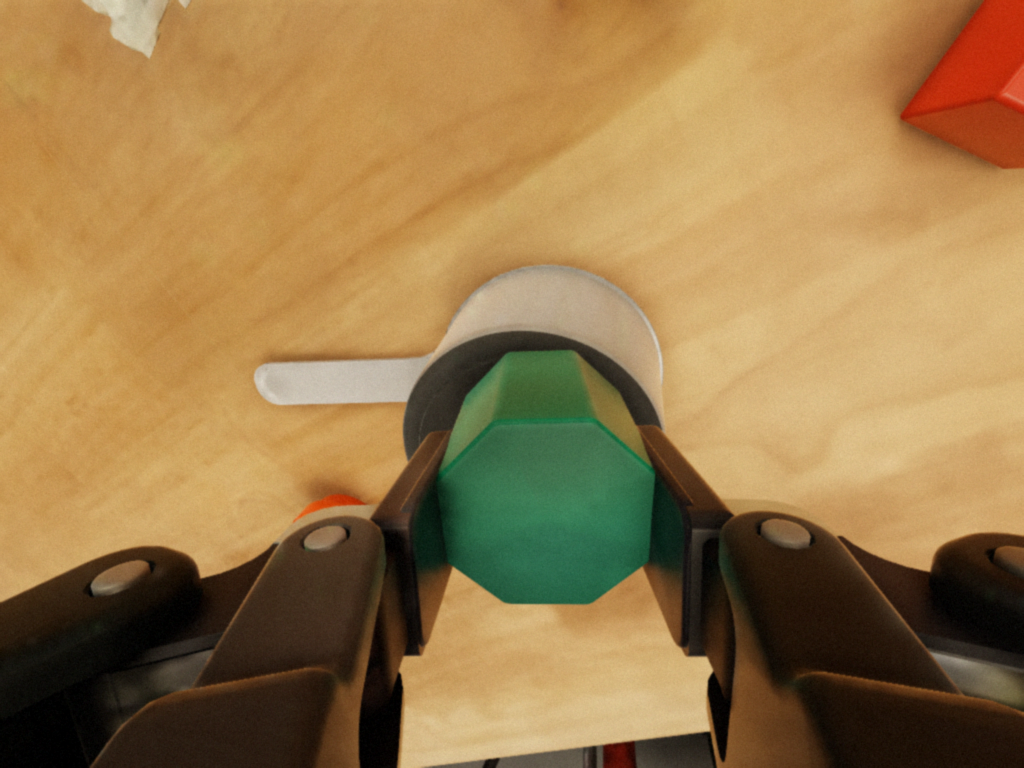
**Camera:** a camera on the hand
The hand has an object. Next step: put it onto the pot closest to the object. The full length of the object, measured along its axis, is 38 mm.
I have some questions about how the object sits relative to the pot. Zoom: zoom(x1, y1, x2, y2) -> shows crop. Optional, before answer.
zoom(270, 10, 880, 620)
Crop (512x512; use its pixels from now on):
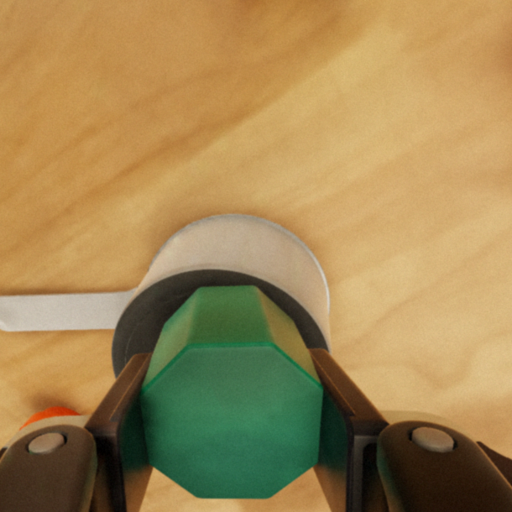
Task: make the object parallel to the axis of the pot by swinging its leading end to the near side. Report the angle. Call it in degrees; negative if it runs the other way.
6
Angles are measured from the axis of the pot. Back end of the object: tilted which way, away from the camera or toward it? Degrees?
Toward the camera, 6°
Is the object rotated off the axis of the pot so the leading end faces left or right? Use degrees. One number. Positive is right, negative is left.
-6
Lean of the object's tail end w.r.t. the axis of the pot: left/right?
right
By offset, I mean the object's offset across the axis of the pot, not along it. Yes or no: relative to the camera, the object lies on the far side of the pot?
No
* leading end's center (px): [228, 346]
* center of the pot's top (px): [214, 380]
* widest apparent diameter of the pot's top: 191 px
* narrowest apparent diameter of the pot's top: 156 px
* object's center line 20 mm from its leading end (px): [229, 381]
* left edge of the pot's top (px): [124, 357]
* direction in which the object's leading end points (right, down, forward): [0.05, -0.35, 0.93]
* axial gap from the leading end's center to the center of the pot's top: 3.8 mm
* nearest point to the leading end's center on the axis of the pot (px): [212, 387]
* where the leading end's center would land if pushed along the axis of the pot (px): [229, 340]
